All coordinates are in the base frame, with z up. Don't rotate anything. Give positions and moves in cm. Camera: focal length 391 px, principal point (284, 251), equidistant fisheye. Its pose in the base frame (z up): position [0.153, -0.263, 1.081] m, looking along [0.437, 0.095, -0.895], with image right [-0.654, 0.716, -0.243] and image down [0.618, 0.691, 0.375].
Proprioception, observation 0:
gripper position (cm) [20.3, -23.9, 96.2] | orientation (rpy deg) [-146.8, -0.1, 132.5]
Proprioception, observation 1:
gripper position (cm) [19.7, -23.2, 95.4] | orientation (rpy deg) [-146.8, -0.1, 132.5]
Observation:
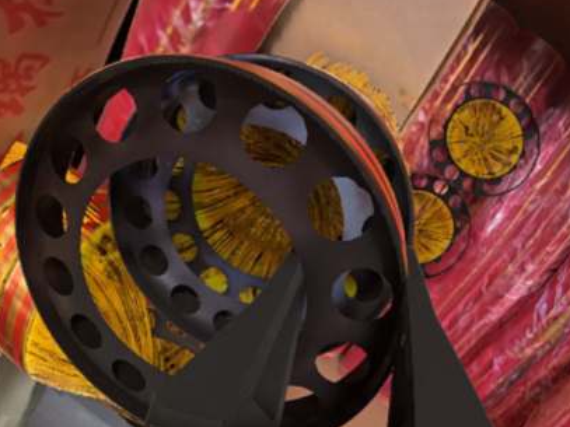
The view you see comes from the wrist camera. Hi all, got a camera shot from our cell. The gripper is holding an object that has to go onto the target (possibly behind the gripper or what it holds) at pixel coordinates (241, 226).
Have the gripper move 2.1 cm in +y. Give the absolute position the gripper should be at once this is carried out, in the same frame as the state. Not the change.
[19.7, -21.1, 95.4]
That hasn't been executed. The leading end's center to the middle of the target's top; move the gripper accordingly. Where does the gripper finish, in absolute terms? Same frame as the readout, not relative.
[19.0, -23.1, 92.0]
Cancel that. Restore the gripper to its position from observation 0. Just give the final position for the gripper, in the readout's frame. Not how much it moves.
[20.3, -23.9, 96.2]
